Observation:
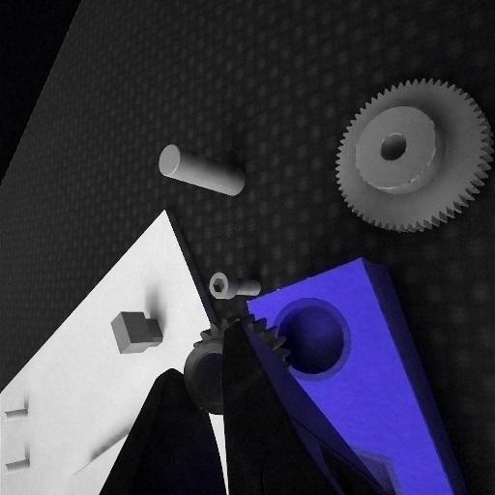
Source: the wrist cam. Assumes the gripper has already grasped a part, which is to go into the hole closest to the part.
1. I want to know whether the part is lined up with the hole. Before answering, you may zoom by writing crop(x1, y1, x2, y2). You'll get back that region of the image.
crop(150, 220, 410, 480)
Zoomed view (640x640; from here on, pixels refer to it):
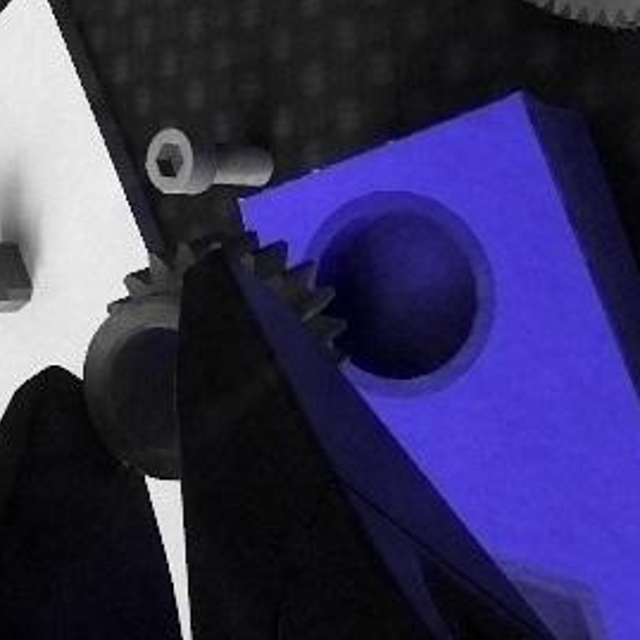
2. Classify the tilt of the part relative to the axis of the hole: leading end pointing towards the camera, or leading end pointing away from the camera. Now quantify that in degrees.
Away, 2°
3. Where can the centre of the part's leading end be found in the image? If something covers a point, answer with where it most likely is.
[242, 339]
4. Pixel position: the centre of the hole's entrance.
[393, 293]
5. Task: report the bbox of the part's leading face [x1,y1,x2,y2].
[143, 230, 348, 449]
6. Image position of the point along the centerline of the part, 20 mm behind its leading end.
[163, 387]
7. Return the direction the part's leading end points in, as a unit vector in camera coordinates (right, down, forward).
[0.34, 0.03, 0.94]
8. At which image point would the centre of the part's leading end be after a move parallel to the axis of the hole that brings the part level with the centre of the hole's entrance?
[395, 303]
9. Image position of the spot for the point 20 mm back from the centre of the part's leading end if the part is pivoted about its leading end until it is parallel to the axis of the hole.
[149, 361]
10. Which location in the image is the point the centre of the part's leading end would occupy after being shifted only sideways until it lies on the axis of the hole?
[240, 324]
